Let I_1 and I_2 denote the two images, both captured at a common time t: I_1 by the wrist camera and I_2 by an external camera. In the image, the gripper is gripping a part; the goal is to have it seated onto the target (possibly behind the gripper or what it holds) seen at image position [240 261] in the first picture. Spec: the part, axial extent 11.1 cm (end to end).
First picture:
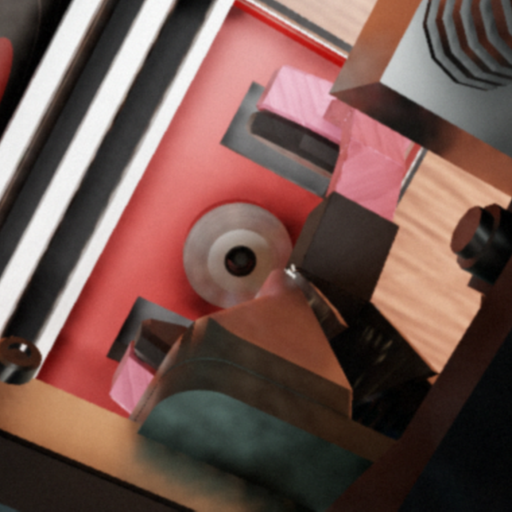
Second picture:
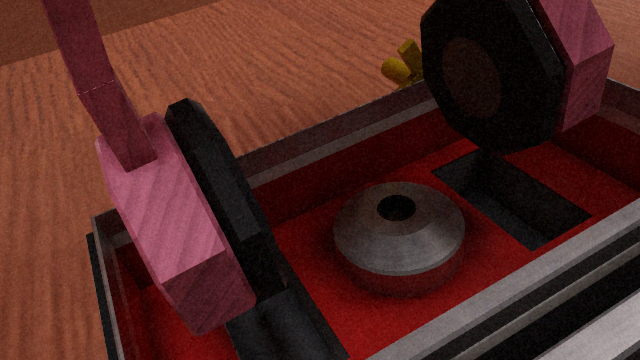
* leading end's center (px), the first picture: (252, 249)
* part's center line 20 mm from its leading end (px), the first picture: (259, 258)
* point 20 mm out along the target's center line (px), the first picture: (246, 275)
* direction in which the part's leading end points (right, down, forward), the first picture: [-0.20, -0.10, 0.97]
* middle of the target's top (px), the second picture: (396, 207)
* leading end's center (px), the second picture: (374, 196)
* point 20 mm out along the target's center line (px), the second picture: (392, 151)
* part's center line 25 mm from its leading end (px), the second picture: (362, 122)
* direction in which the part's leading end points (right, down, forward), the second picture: [0.19, 0.72, 0.67]
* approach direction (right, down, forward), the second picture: [0.15, 0.76, 0.63]
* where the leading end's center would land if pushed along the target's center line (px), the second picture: (376, 217)
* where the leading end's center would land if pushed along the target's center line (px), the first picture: (249, 244)
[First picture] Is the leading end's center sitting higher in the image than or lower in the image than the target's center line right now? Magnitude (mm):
5.8 mm higher
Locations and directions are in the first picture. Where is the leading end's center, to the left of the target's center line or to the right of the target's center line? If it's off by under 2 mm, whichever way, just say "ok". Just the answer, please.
right
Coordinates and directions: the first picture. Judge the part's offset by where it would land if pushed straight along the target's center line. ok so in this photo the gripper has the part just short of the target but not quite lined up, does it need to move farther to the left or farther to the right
farther to the left
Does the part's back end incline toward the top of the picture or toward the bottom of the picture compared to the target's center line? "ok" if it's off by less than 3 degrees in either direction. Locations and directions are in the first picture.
up
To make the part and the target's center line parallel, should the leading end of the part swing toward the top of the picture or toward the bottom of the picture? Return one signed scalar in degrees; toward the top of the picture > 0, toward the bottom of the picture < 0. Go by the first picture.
4
